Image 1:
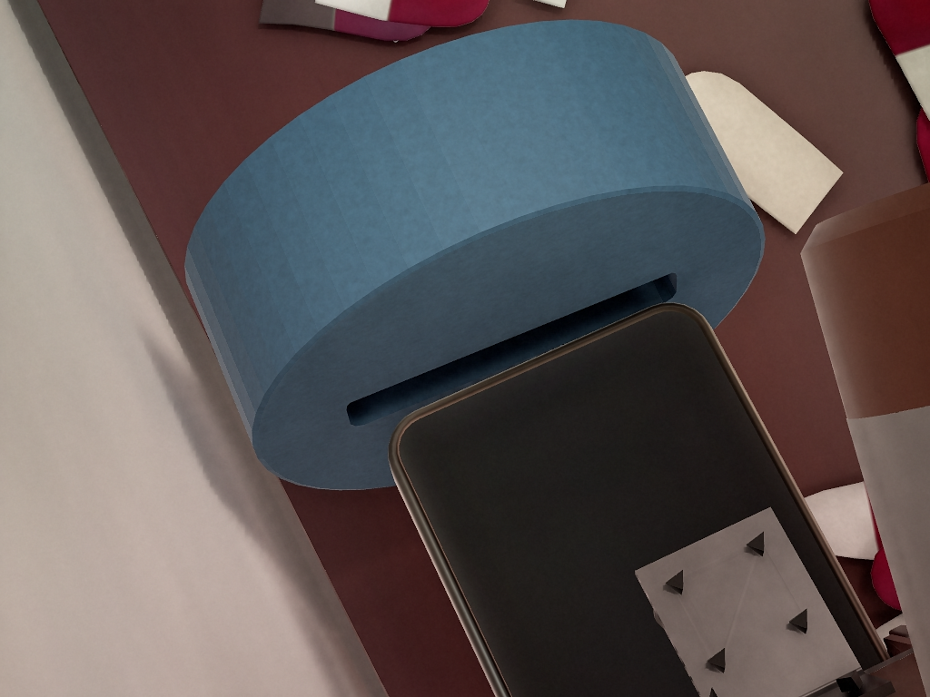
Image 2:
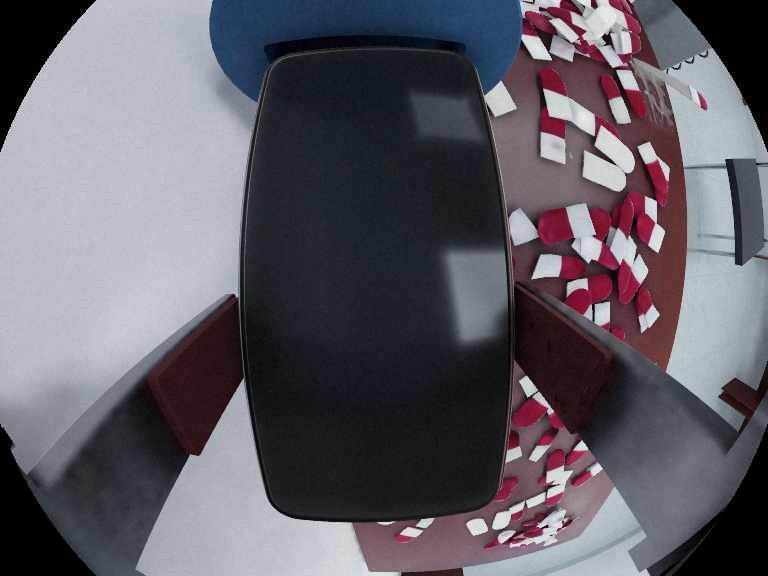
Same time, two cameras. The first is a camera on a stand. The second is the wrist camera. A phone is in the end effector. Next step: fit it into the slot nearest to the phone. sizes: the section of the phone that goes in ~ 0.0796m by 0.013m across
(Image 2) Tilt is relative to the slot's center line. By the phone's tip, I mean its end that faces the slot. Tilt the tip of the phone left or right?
Right

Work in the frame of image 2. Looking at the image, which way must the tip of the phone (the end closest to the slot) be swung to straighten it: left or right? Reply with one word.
right

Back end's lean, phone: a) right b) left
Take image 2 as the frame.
a

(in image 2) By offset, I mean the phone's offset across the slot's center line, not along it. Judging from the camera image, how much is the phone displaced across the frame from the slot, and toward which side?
2.7 mm toward the right

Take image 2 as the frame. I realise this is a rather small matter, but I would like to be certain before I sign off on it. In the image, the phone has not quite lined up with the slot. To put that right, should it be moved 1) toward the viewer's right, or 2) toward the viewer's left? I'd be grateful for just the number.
2

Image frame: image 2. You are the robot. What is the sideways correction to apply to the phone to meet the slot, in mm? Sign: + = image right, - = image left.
-2.7 mm
